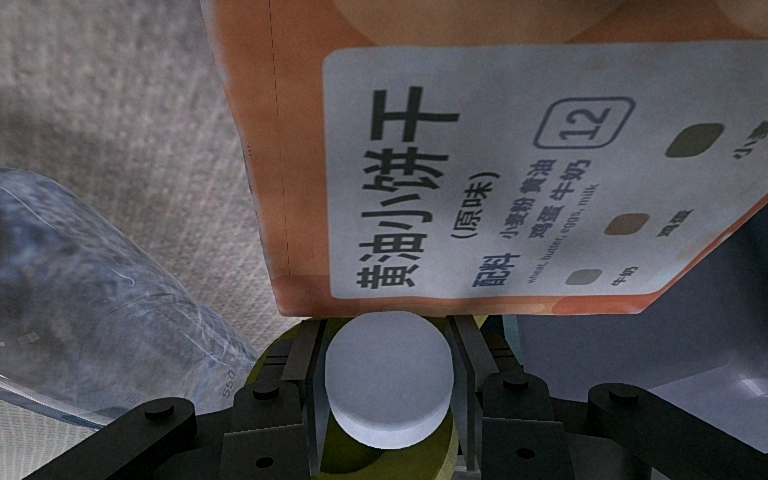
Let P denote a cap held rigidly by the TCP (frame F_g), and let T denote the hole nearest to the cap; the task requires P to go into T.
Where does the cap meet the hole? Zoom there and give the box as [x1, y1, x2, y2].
[200, 80, 600, 480]
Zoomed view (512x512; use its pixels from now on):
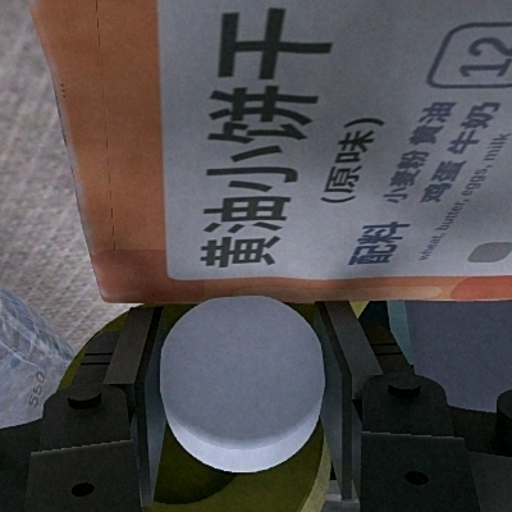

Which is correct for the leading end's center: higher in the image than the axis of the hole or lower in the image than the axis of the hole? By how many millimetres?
2.2 mm higher

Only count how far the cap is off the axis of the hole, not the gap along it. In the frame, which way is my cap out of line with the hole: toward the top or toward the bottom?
top

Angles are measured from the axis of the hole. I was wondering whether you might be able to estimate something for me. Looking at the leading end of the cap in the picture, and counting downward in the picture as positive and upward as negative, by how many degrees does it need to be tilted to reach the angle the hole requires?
-8°

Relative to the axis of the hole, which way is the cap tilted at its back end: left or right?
Right

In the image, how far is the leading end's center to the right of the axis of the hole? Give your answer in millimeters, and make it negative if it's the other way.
15.7

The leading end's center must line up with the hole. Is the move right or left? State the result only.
Left

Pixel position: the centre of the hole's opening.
[181, 425]

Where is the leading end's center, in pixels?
[242, 395]

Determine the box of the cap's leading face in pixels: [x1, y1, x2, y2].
[164, 326, 320, 474]

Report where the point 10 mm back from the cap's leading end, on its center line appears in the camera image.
[242, 374]

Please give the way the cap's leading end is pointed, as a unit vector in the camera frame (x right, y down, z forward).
[0.02, 0.61, 0.79]

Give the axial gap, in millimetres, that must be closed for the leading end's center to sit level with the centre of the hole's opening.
13.6 mm

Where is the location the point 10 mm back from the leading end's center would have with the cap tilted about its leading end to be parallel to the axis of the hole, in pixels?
[235, 382]

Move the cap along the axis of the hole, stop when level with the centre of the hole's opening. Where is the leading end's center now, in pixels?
[251, 412]
